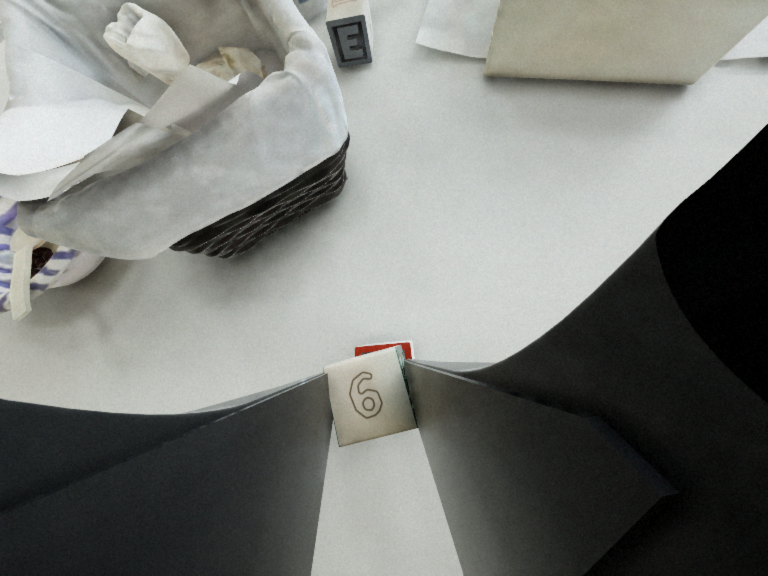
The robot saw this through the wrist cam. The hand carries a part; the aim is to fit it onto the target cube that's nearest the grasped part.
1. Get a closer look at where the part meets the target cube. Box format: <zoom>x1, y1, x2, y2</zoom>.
<zoom>310, 320, 450, 460</zoom>
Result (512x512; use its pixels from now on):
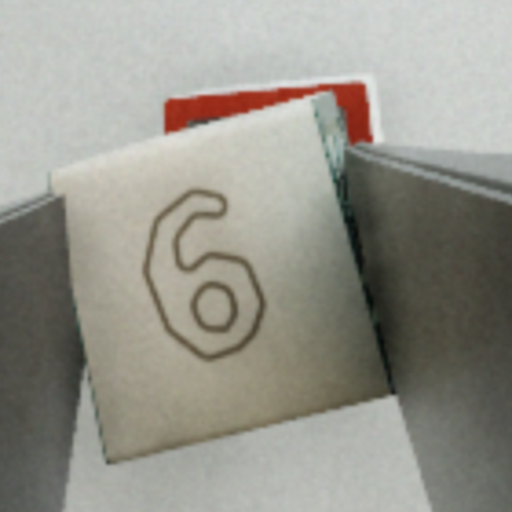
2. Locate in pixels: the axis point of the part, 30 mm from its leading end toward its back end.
(211, 280)
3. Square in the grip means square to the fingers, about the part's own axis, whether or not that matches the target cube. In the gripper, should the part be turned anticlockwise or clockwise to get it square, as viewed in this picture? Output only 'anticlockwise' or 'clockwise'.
clockwise
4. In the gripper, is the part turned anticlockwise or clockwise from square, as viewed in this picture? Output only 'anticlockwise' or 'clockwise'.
anticlockwise
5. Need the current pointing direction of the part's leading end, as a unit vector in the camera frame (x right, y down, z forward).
[0.14, 0.19, 0.97]
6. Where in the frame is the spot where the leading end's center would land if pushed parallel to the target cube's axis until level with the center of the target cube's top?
(259, 222)
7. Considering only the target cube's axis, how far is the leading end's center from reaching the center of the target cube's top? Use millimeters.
Unclear when looking along the axis: roughly 0 to 8 mm. A look from the side would settle it.
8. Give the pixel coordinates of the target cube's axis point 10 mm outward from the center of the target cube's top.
(260, 210)
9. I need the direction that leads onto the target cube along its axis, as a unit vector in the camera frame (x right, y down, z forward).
[0.15, 0.19, 0.97]
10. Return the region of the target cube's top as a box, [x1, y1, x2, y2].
[161, 79, 393, 319]
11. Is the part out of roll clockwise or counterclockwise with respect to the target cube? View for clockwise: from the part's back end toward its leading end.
Counterclockwise
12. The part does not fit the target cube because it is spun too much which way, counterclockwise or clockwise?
counterclockwise
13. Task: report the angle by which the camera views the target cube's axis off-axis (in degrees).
13 degrees
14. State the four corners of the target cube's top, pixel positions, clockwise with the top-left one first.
(161, 98), (367, 79), (393, 306), (175, 319)
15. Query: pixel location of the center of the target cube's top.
(272, 197)
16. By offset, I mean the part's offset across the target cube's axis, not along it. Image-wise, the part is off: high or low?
Low
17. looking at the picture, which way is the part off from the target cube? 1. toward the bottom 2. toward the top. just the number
1
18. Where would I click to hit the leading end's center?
(257, 225)
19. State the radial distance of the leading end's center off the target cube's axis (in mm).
4 mm
